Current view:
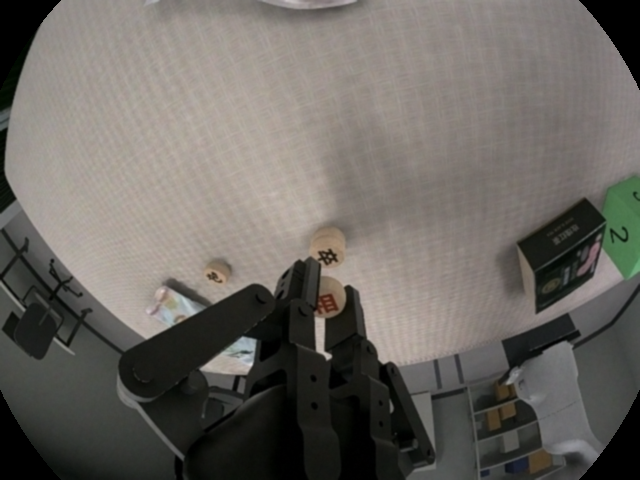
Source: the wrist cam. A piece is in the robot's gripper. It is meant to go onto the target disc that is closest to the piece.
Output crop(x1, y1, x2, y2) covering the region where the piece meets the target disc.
crop(260, 220, 370, 330)
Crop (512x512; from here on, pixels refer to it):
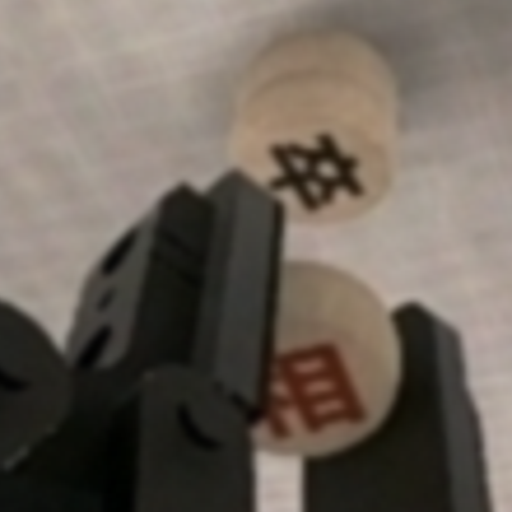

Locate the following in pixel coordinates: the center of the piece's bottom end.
[296, 330]

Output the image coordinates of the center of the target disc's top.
[312, 174]

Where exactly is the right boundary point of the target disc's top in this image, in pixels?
[394, 180]

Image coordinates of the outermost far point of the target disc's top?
[308, 229]

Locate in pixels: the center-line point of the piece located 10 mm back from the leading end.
[292, 388]

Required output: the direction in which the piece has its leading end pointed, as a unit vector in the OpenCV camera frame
[0.05, -0.49, 0.87]

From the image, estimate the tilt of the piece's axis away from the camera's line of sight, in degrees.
42

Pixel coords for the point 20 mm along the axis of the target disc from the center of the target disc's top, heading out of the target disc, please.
[304, 281]

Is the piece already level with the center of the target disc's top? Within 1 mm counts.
No

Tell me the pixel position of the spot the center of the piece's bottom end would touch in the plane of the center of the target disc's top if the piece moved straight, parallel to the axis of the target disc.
[310, 151]

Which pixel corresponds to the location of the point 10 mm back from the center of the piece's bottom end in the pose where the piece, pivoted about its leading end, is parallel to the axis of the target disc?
[290, 398]

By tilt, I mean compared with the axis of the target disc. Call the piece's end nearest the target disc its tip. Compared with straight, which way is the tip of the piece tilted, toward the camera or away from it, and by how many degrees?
Away from the camera, 11°

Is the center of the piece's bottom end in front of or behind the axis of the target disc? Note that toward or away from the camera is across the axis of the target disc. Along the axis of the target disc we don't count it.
In front

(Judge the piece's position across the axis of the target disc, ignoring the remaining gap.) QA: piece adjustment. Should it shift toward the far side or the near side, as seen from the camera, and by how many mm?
Far side, 4 mm

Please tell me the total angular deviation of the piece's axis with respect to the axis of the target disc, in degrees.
11
